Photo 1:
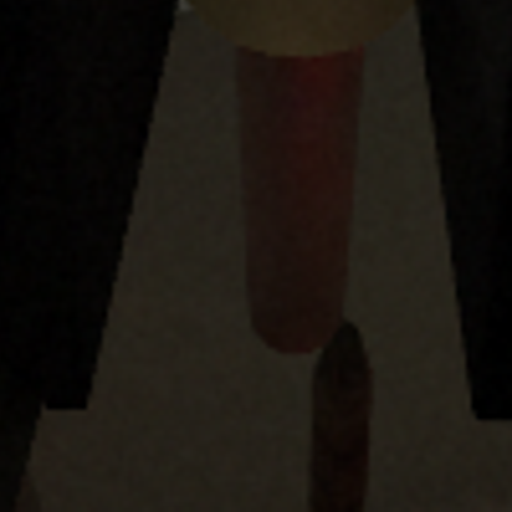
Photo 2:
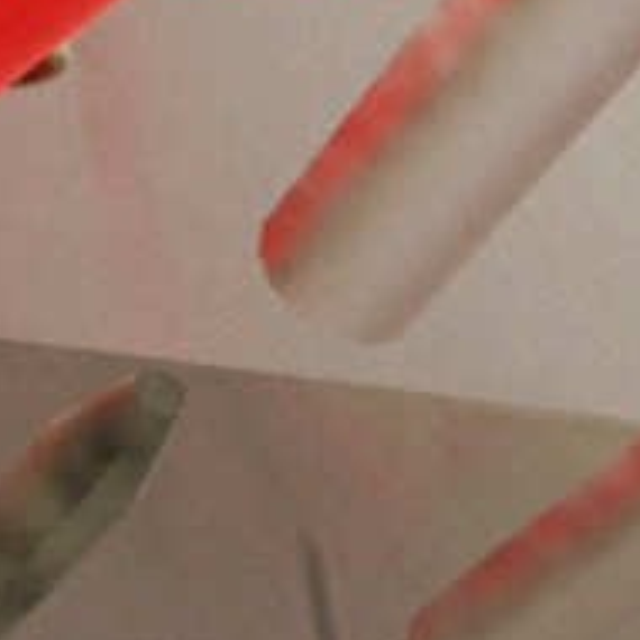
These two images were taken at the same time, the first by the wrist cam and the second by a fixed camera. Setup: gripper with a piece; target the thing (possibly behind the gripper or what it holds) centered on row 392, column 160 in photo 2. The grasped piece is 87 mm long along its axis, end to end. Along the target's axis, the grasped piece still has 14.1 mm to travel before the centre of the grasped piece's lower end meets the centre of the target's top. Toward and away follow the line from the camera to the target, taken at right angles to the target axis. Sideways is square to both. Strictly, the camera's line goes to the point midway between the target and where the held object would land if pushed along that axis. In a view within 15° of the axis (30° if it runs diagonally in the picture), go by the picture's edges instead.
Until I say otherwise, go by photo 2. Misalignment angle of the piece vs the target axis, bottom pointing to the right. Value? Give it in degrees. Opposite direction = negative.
3.5
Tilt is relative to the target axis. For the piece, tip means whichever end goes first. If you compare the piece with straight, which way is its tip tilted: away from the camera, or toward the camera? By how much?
Toward the camera, 3.9 degrees
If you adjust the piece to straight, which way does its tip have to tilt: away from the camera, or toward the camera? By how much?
Away from the camera, 3.9 degrees
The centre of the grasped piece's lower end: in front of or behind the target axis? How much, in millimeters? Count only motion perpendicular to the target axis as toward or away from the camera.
behind, 6.6 mm
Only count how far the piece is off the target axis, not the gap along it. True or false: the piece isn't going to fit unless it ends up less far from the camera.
True
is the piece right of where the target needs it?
yes
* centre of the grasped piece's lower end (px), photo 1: (296, 303)
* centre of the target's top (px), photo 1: (344, 334)
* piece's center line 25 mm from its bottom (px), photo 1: (297, 200)
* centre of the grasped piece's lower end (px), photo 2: (338, 272)
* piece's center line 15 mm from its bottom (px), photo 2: (451, 135)
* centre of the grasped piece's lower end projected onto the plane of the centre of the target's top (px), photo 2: (240, 371)
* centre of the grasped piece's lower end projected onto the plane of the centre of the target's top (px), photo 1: (296, 361)
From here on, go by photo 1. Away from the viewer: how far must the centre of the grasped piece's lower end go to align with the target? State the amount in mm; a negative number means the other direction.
3.7
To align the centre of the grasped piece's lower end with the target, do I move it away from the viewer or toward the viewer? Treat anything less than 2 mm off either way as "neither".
away
